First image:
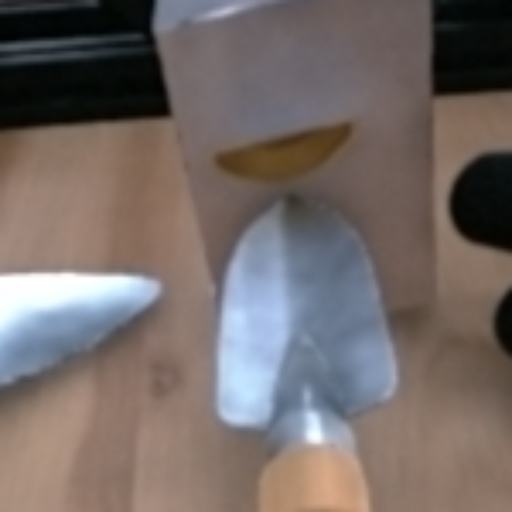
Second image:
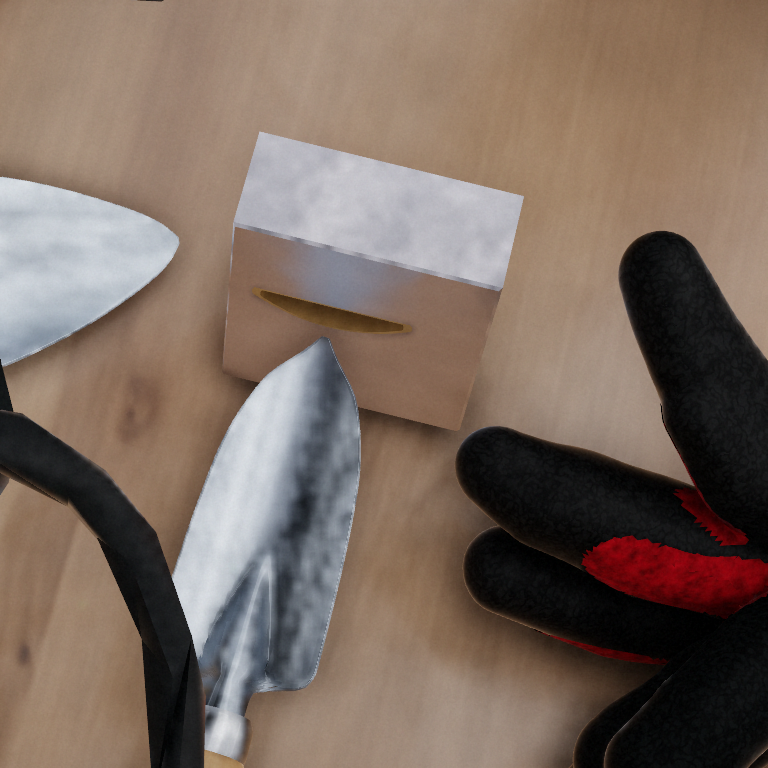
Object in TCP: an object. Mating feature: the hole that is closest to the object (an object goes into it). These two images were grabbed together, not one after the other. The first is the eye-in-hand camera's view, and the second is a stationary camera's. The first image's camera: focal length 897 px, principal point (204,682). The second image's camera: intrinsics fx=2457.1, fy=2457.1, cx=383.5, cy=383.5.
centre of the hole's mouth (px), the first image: (284,159)
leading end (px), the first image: (288,194)
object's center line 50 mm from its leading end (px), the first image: (300,351)
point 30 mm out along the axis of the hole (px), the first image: (292,227)
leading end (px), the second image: (325,337)
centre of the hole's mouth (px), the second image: (330,317)
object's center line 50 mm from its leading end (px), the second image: (256,578)
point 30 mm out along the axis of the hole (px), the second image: (294,455)
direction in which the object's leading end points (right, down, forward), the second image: [0.26, -0.92, 0.31]
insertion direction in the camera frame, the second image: [0.22, -0.88, 0.42]
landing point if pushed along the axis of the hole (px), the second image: (327,331)
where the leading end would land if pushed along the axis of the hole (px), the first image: (288,191)
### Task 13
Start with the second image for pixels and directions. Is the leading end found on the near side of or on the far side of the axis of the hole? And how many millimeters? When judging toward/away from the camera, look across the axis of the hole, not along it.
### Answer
far side, 6.4 mm
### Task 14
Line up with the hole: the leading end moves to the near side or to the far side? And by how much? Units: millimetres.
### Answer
near side, 6.4 mm
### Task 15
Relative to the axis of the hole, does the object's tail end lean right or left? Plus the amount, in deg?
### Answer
left, 1°
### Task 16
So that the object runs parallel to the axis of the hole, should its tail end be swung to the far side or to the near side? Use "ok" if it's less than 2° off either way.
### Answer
near side
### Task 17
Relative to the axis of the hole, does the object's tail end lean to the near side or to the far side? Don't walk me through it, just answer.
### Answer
far side
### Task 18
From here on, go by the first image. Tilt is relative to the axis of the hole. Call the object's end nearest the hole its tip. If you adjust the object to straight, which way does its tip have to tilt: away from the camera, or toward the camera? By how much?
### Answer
Away from the camera, 7 degrees
